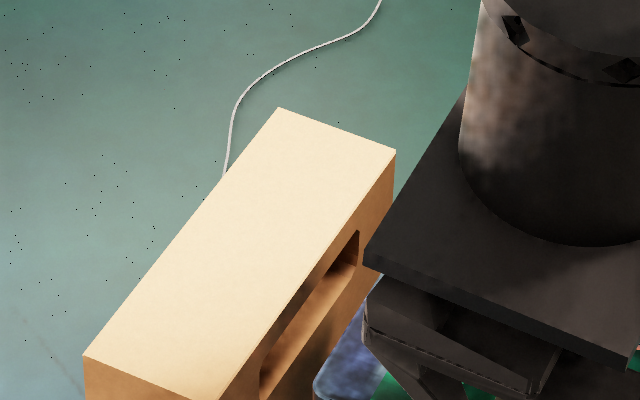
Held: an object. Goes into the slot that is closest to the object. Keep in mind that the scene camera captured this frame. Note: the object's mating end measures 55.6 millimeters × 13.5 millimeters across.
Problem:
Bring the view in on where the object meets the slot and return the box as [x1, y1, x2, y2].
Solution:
[170, 90, 480, 400]
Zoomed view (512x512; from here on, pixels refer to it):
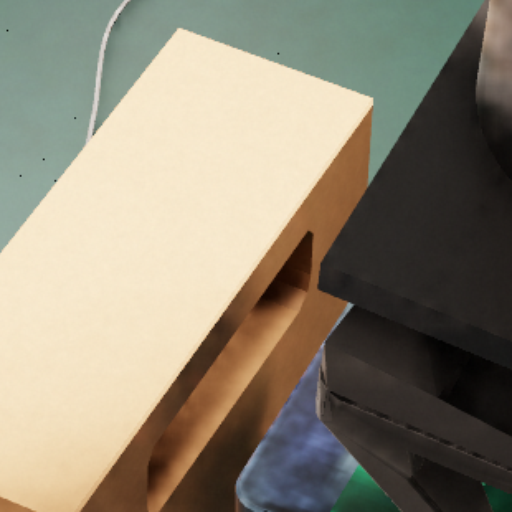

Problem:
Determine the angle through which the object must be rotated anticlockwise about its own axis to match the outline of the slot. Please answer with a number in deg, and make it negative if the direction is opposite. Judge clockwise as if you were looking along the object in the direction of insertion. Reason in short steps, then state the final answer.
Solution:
Across its leading end, its midline runs from (229, 510) to (364, 294)
Matched to the slot, that would run from (229, 504) to (364, 300)
So it's rolled about 3° anticlockwise
Answer: -3

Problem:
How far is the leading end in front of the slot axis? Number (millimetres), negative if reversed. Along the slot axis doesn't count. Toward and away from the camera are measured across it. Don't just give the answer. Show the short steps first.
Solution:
Leading end at (298, 399), slot at (232, 372)
Gap along the axis ≈ 11.6 mm
Pushed straight in, it lands at (237, 375)
Its miss has a component of 5.7 px away from the viewer
Scale that way ≈ 1.76 px/mm
Offset = 5.7 / 1.76 = 3.2 mm
Answer: -3.2

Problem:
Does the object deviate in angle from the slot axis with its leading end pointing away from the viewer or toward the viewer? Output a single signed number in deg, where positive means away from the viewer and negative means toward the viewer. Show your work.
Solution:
Leading end at (298, 399)
10 mm back along its center line: (352, 420)
If it were straight, that would be at (352, 420)
The difference has a component of 0.2 px away from the viewer
At about 1.58 px/mm, that's 0.2 / 1.58 = 0.1 mm
Its tail end leans asin(0.1 / 10) = 1° that way, so its leading end points toward the viewer
Answer: -1

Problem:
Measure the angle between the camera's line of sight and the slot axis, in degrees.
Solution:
73

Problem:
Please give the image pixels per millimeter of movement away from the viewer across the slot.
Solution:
1.8

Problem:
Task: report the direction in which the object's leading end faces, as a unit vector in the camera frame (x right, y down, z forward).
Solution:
[-0.90, -0.33, 0.30]

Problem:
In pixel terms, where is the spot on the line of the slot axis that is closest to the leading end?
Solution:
(293, 396)

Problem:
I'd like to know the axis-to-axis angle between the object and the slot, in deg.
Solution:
1
